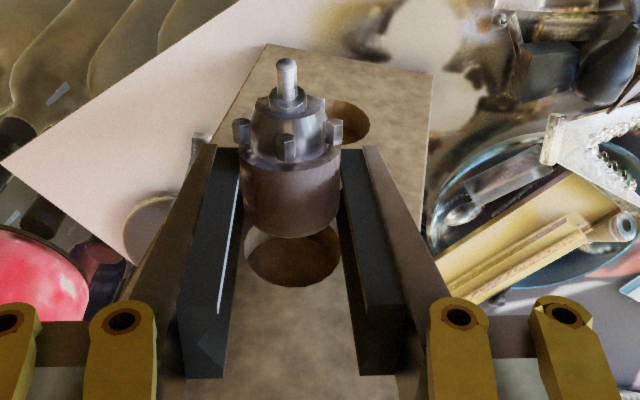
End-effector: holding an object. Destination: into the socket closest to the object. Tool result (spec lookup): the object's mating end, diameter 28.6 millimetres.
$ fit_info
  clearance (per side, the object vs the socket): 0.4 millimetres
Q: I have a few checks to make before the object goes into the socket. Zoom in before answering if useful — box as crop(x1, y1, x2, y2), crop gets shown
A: crop(110, 20, 440, 350)
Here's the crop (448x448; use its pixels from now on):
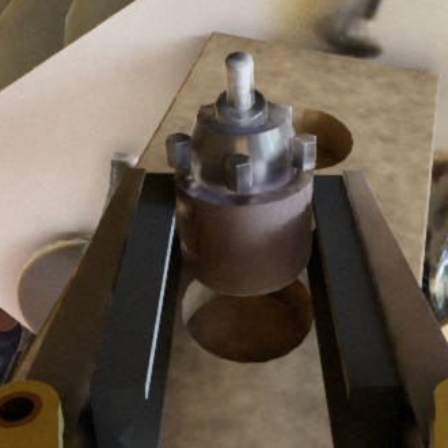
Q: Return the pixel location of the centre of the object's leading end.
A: (247, 260)
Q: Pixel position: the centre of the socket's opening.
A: (248, 307)
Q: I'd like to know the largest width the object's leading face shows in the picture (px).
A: 122 px
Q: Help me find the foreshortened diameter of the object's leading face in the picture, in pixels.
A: 71 px
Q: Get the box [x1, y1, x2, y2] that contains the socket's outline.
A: [182, 259, 313, 362]
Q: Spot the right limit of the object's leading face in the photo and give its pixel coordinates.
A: (308, 261)
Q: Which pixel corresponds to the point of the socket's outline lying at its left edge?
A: (181, 302)
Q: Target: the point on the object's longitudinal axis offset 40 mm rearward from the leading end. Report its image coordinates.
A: (241, 93)
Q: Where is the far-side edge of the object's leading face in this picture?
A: (251, 227)
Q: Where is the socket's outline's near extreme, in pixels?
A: (244, 363)
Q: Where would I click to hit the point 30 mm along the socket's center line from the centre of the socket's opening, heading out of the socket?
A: (256, 210)
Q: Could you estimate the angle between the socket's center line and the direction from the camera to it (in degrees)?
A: 39°
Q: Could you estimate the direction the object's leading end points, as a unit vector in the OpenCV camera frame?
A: [0.00, 0.83, 0.56]
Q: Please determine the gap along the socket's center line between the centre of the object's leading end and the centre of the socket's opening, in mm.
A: 6 mm
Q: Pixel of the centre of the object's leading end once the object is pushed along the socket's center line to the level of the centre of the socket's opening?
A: (245, 277)
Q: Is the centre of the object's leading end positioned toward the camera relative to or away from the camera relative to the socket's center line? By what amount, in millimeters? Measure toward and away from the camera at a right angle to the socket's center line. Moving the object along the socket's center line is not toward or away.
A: Away, 9 mm
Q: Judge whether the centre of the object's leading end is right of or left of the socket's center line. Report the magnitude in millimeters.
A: Left, 1 mm
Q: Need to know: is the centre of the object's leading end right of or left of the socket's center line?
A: Left
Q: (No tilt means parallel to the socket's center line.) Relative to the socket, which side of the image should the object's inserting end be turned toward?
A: Left
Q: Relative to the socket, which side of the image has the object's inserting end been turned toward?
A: Right
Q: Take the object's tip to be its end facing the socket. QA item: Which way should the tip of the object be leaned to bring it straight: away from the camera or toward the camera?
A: The tip should be leaned 12° away from the camera.
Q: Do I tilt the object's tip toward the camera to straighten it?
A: No.
